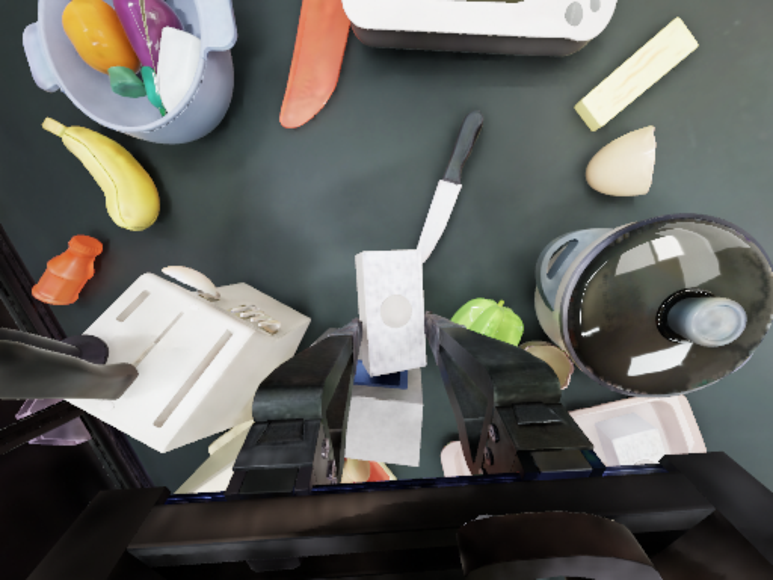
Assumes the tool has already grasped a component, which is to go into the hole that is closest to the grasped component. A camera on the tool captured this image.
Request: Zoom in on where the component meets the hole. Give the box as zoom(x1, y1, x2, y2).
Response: zoom(310, 220, 520, 430)
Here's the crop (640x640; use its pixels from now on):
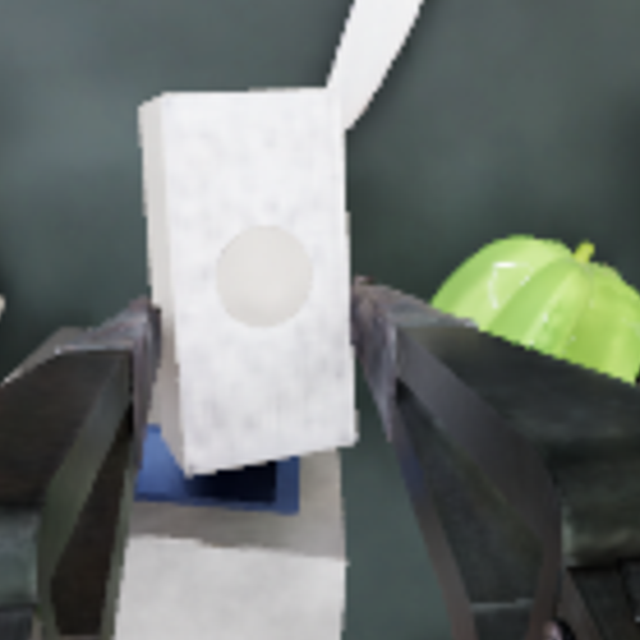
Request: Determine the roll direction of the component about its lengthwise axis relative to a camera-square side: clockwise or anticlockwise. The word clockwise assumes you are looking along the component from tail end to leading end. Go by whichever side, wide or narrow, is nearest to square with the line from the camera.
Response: anticlockwise
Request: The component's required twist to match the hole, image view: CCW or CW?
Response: CW
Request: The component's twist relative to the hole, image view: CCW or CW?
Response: CCW
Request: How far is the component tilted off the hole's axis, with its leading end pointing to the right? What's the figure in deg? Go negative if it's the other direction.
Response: +6
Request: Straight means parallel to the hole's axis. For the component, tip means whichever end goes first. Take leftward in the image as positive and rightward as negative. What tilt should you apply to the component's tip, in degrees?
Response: 6°
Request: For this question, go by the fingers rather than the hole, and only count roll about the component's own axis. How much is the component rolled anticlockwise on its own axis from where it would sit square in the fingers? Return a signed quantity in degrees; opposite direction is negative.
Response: +17
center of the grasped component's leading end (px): [257, 442]
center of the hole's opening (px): [178, 461]
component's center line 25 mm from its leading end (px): [250, 324]
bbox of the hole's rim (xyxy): [61, 426, 279, 504]
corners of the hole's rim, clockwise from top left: [98, 426], [279, 441], [274, 504], [61, 484]
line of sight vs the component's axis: 68°
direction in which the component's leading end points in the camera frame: [0.06, 1.00, 0.08]
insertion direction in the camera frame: [-0.04, 0.99, 0.16]
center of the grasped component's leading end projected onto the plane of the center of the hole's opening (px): [255, 469]
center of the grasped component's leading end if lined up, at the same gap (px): [178, 434]
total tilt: 8°
